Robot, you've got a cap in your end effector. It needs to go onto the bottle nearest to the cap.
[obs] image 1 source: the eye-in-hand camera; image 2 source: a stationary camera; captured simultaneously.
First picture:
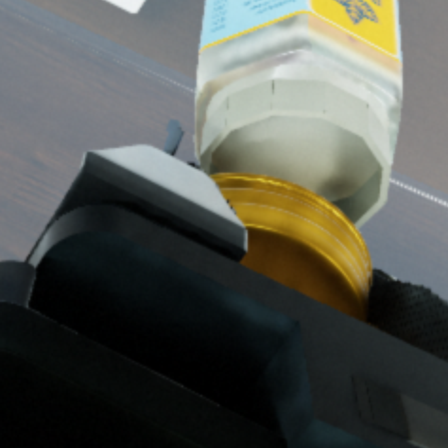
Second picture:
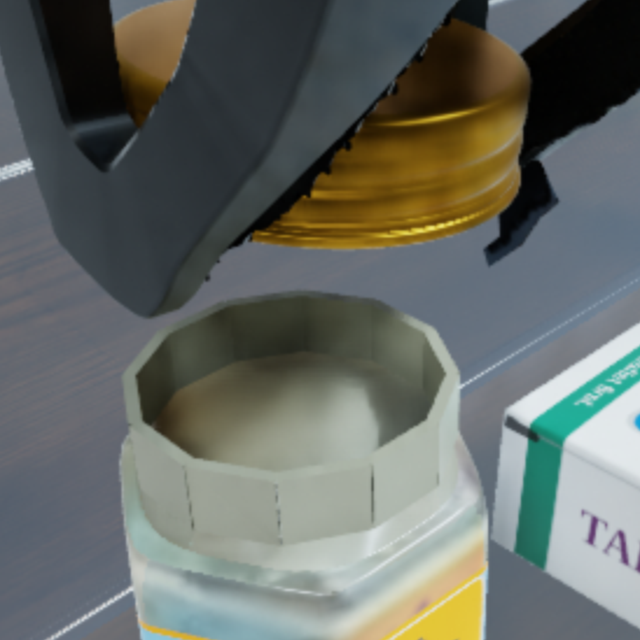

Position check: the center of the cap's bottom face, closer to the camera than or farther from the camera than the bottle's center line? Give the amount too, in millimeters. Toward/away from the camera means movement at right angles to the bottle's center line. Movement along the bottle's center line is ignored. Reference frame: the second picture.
6.0 mm farther
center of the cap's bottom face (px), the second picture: (312, 160)
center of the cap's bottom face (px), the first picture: (249, 264)
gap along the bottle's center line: 21.3 mm
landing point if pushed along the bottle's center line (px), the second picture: (322, 341)
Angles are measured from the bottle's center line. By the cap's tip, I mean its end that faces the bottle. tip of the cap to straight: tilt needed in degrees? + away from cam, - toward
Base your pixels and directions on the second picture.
+2°
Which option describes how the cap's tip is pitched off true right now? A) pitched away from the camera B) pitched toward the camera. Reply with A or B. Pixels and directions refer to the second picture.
B
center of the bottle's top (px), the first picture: (293, 179)
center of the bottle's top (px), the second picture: (290, 374)
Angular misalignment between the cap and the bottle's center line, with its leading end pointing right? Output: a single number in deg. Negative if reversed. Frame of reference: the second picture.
-6
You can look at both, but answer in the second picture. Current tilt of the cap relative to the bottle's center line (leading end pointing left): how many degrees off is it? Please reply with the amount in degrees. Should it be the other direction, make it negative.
6
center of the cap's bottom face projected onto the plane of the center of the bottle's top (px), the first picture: (255, 172)
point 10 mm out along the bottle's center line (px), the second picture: (284, 291)
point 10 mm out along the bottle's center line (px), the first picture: (292, 221)
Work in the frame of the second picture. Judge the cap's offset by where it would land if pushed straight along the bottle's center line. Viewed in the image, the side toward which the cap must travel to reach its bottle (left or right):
Left
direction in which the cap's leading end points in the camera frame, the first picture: [0.15, -0.58, 0.80]
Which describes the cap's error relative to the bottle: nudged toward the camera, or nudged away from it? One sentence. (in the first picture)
It's nudged toward the camera.
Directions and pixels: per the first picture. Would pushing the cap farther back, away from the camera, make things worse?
No
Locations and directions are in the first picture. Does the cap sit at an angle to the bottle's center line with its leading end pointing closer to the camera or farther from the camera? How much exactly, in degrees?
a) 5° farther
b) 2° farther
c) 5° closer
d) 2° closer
a
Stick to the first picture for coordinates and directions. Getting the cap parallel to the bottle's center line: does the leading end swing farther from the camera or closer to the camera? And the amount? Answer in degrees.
5° closer
